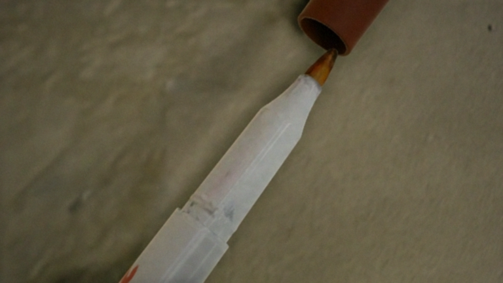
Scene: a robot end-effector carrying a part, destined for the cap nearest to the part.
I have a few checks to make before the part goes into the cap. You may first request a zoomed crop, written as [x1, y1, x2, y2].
[200, 0, 450, 250]
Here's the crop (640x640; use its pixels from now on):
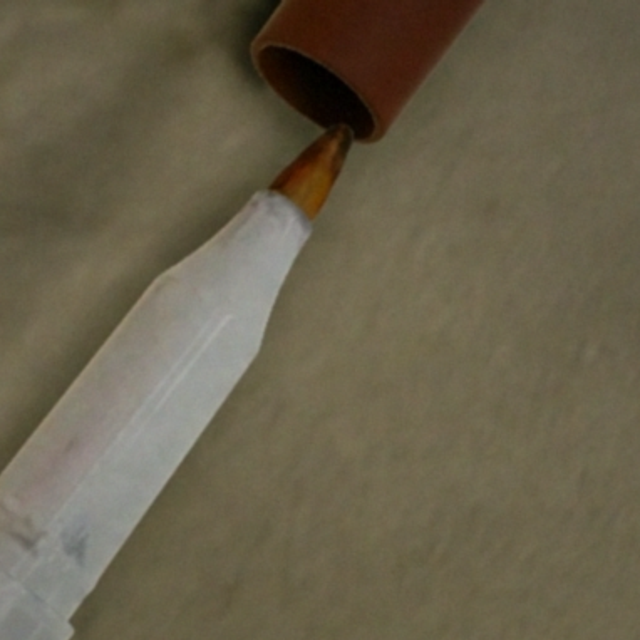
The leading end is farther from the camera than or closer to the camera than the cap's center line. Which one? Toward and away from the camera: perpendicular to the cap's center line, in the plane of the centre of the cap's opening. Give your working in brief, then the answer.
Leading end at [346, 127], cap at [315, 93]
Gap along the axis ≈ 1.5 mm
Pushed straight in, it lands at [360, 109]
Its miss has a component of 12.9 px closer to the camera
Scale that way ≈ 5.51 px/mm
Offset = 12.9 / 5.51 = 2.3 mm
=> Closer
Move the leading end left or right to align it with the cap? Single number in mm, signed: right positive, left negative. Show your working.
Leading end at [346, 127], cap at [315, 93]
Gap along the axis ≈ 1.5 mm
Pushed straight in, it lands at [360, 109]
Its miss has a component of 45.4 px right
Scale that way ≈ 15.14 px/mm
Offset = 45.4 / 15.14 = 3.0 mm
=> -3.0
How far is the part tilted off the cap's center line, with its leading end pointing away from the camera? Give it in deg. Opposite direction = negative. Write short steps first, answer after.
Leading end at [346, 127]
30 mm back along its center line: [72, 494]
If it were straight, that would be at [72, 499]
The difference has a component of 2.2 px closer to the camera
At about 0.85 px/mm, that's 2.2 / 0.85 = 2.6 mm
Its rear end leans asin(2.6 / 30) = 5° that way, so its leading end points farther from the camera
=> 5
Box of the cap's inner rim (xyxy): [259, 45, 374, 138]
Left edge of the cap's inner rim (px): [259, 51]
